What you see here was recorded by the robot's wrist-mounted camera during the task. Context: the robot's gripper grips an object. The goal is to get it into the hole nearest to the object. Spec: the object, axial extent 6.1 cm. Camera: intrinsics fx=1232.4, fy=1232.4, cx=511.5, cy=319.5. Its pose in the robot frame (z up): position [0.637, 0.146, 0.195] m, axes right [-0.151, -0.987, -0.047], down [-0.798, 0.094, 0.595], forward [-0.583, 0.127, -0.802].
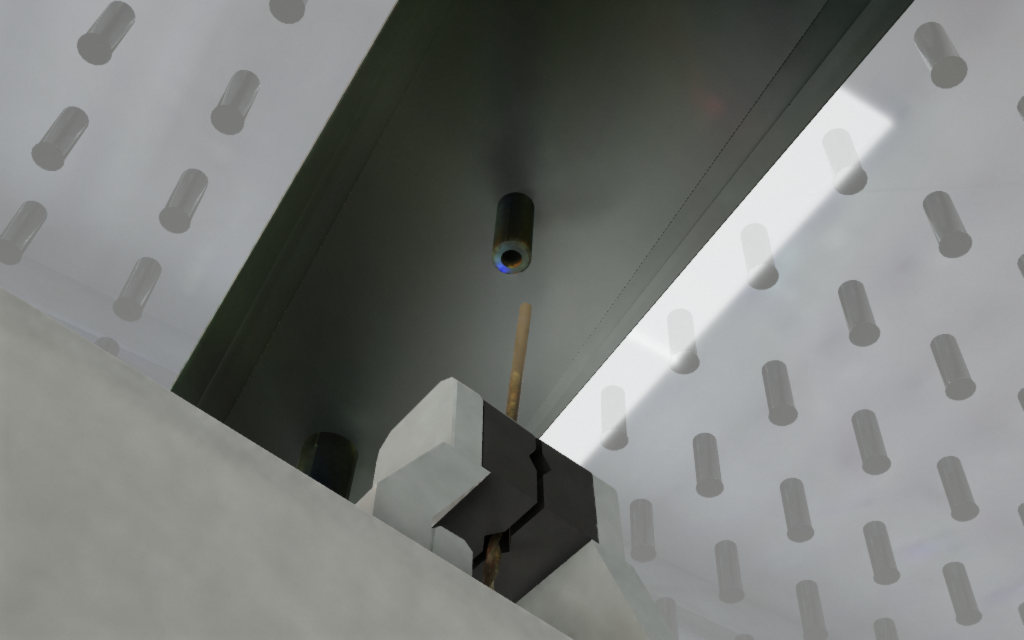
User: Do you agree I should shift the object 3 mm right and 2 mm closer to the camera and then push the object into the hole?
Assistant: No. That move goes the wrong way. Swing the object's tail end 2° right and 2° closer to the camera, pivoting on its leading end. Shift the object 3 mm left and 2 mm closer to the camera. Then guide it straight in.
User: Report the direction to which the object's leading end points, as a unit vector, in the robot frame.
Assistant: [0.03, -0.05, -1.00]
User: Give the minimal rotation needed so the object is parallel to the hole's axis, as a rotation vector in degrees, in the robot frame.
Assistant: [3, 2, 0]
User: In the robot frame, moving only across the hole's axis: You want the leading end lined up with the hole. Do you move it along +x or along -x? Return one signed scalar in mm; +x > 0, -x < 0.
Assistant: 3
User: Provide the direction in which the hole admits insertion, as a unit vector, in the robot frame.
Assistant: [0.00, 0.00, -1.00]
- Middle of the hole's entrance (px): (511, 258)
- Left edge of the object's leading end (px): (519, 305)
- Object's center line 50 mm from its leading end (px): (495, 535)
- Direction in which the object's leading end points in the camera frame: [0.09, -0.62, 0.78]
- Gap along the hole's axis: 10 mm
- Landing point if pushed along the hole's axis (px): (528, 271)
